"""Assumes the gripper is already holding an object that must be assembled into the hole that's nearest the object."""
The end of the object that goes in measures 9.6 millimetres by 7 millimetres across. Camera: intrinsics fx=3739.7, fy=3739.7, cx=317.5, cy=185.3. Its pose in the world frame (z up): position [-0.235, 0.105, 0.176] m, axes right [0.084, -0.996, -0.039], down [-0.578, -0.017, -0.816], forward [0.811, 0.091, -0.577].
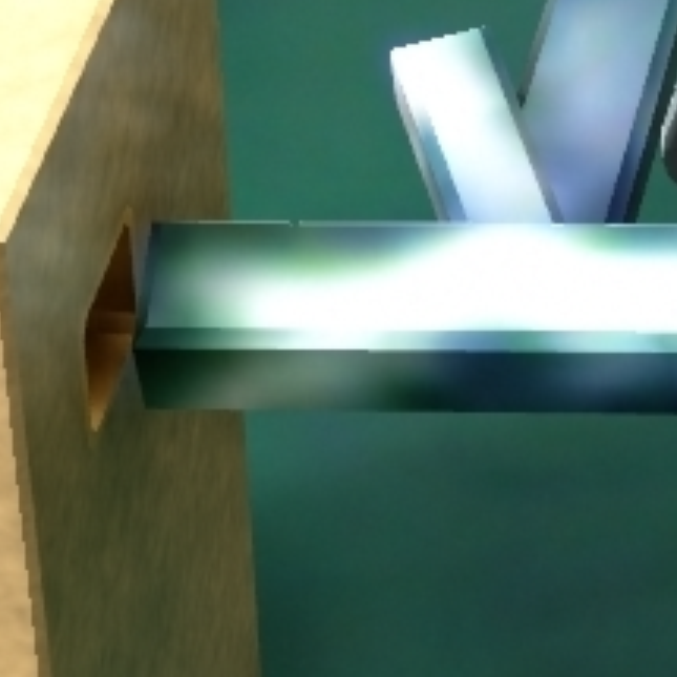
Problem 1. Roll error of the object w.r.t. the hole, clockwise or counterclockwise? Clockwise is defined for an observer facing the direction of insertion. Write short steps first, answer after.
Across its leading end, its midline runs from x=129, y=378 to x=158, y=251
Matched to the hole, that would run from x=127, y=364 to x=160, y=265
So it's rolled about 14° counterclockwise
Answer: counterclockwise
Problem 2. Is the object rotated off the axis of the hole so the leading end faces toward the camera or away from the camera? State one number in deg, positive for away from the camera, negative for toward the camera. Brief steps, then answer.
If it were straight, the object would be seen about 77° from end-on
It's seen about 77° from end-on
Its back end leans 77 - 77 = 0°
Answer: 0
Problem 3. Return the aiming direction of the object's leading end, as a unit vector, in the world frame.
[0.08, 1.00, -0.03]
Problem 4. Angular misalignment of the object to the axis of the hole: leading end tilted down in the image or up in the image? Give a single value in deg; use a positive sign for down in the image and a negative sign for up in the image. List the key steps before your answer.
Leading end at x=144, y=314
20 mm back along its center line: x=501, y=332
If it were straight, that would be at x=500, y=346
The difference has a component of 14.1 px up in the image
At about 18.3 px/mm, that's 14.1 / 18.3 = 0.8 mm
Its back end leans asin(0.8 / 20) = 2° that way, so its leading end points down in the image
Answer: 2
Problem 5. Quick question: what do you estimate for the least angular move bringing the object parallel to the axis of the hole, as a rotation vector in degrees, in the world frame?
[1, 0, -2]
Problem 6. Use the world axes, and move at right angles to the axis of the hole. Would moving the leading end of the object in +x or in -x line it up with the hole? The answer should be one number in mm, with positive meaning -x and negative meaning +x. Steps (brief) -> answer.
Move down in the image ≈ 0.9 mm, along [-0.62, 0.07, -0.78]
Move away from the camera ≈ -5.0 mm, along [0.78, -0.09, -0.62]
x: 0.9 × -0.62 + -5.0 × 0.78 = -4.5 mm
Answer: 4.5
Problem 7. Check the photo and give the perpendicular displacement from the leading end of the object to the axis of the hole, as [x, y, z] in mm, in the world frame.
[-4.4, 0.5, 2.4]
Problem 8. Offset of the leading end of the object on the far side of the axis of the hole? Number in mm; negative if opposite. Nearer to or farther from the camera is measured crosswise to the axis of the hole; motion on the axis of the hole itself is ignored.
5.0
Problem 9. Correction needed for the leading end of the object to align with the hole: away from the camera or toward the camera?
toward
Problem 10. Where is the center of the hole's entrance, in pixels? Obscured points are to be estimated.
x=111, y=326
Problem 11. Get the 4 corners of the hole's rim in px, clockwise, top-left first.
x=128, y=214, x=137, y=326, x=93, y=441, x=82, y=327
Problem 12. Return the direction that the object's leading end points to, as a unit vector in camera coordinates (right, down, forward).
[-0.98, -0.04, 0.17]
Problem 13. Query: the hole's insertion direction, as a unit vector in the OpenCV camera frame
[-0.98, -0.08, 0.18]
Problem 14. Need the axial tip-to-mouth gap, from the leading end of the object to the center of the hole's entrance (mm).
0.7 mm
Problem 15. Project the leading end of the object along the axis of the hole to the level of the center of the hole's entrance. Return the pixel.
x=133, y=313
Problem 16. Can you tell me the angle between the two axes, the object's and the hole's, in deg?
2 degrees
